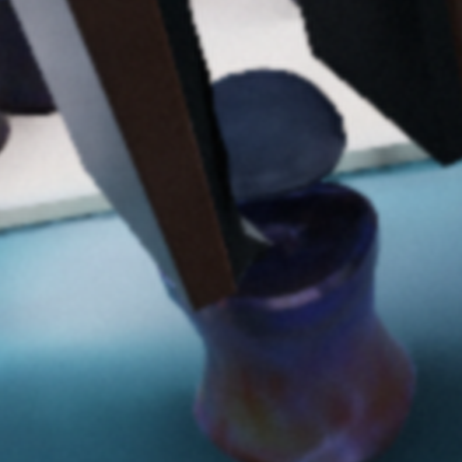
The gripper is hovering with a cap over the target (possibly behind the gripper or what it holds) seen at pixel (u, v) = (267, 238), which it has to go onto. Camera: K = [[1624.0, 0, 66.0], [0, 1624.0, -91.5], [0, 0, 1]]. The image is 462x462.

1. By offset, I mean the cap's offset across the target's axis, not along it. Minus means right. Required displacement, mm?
1 mm

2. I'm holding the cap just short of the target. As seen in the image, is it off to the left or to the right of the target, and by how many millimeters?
To the right, 1 mm

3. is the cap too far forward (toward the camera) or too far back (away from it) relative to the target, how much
too far back, 3 mm

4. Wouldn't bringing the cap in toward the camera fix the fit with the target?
Yes

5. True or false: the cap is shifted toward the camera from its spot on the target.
False

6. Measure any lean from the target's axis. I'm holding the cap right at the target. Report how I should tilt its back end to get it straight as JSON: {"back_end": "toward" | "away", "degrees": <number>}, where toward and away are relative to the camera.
{"back_end": "away", "degrees": 12}
